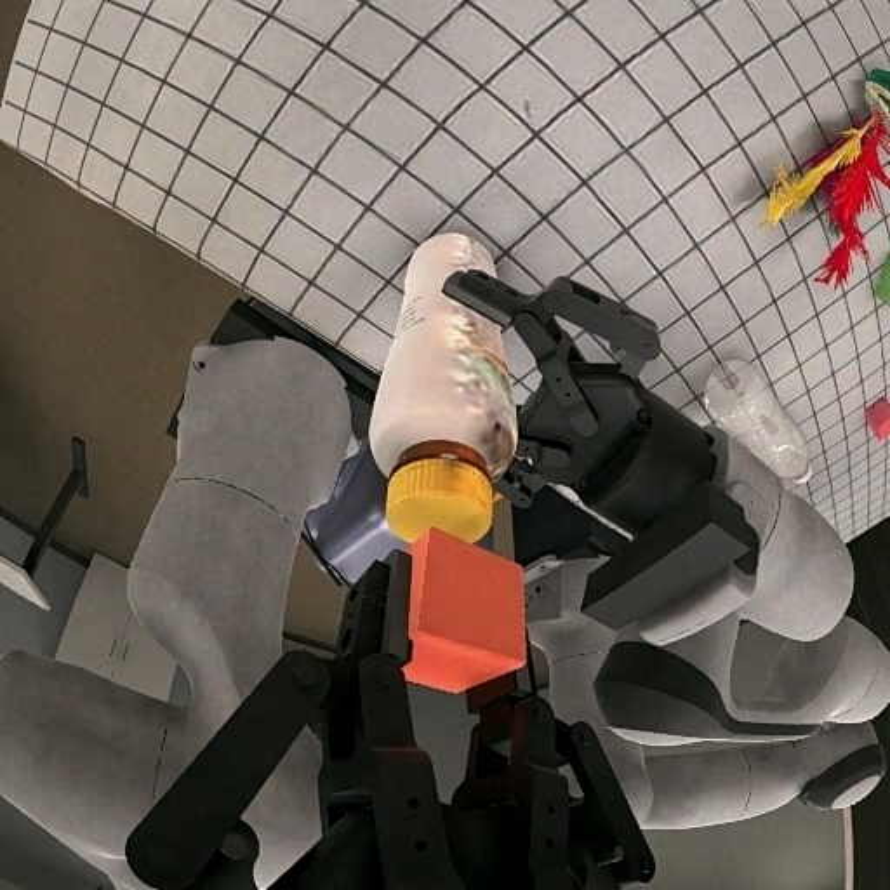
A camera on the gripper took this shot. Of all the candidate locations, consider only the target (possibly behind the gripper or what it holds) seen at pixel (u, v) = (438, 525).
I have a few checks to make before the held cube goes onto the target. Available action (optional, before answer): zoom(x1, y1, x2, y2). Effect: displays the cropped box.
zoom(280, 390, 600, 710)
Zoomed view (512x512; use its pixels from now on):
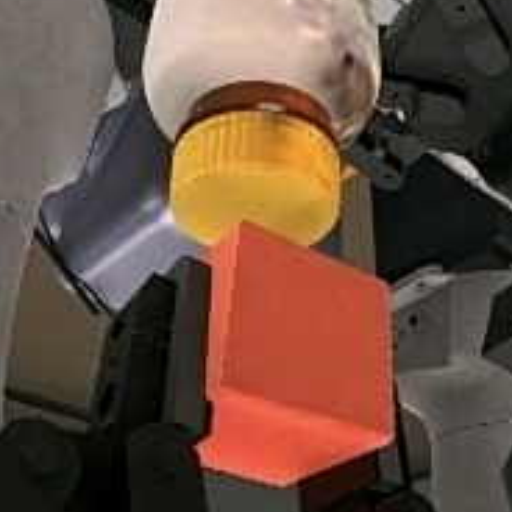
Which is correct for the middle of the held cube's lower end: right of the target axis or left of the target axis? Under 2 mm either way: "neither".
right
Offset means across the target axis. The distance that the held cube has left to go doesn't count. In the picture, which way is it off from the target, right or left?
right
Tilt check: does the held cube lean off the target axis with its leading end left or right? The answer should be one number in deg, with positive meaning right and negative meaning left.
2.0
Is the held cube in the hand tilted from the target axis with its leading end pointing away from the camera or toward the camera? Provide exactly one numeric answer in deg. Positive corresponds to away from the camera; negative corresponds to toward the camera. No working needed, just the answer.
7.2
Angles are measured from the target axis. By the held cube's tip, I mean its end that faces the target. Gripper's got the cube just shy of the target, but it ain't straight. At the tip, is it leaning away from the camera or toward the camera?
Away
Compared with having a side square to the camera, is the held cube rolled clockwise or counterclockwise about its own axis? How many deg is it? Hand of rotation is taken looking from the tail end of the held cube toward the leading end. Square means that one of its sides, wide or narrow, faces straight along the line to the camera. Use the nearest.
clockwise, 30.7°
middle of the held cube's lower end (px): x=270, y=290
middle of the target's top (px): x=253, y=217
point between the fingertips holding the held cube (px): x=260, y=343
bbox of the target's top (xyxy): [171, 168, 337, 257]
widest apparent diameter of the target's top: 167 px
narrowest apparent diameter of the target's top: 89 px
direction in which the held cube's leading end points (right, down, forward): [0.07, -0.64, 0.77]
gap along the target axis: 19.0 mm
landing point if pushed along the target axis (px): x=273, y=214
